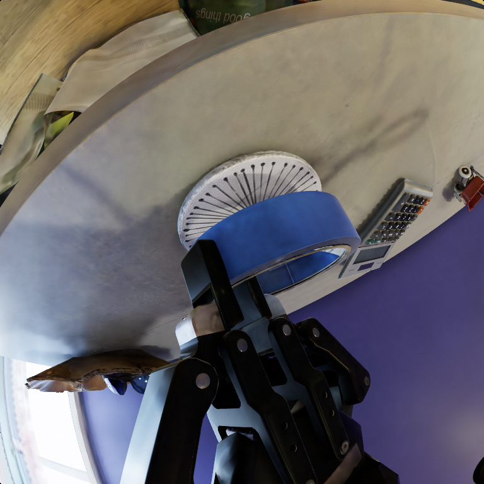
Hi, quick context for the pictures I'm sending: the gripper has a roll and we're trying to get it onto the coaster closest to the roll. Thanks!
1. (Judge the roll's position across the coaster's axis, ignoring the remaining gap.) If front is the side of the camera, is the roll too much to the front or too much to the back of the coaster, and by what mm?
Too much to the front, 11.3 mm.

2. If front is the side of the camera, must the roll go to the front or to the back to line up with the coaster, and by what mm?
To the back, 11.3 mm.

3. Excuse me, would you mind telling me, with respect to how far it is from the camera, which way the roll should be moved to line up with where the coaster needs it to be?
Farther from the camera

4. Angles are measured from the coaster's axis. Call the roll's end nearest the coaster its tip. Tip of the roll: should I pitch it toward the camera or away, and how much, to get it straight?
Away, 10.3°

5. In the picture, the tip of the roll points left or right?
right

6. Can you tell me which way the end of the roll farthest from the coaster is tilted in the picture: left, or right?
Left

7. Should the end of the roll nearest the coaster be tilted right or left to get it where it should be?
left
